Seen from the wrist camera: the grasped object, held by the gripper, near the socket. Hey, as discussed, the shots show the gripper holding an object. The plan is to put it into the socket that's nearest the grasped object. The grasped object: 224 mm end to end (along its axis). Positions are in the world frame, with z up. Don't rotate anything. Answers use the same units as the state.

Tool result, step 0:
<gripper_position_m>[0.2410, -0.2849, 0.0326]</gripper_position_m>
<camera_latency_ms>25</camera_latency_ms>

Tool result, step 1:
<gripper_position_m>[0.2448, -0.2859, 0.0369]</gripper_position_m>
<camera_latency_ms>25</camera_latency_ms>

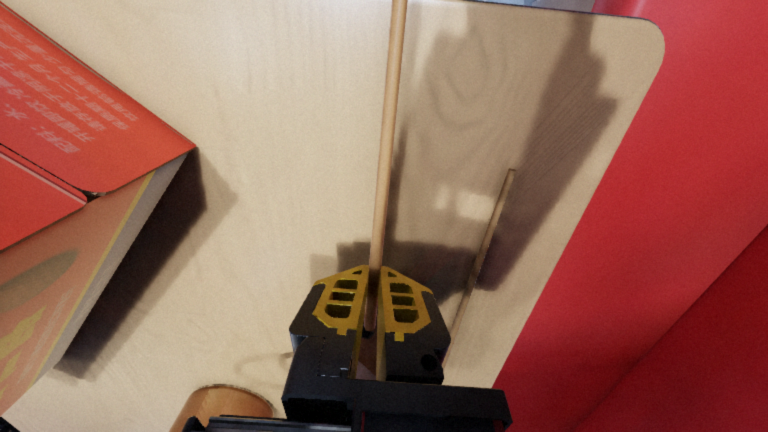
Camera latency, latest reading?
25 ms

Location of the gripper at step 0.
[0.2410, -0.2849, 0.0326]
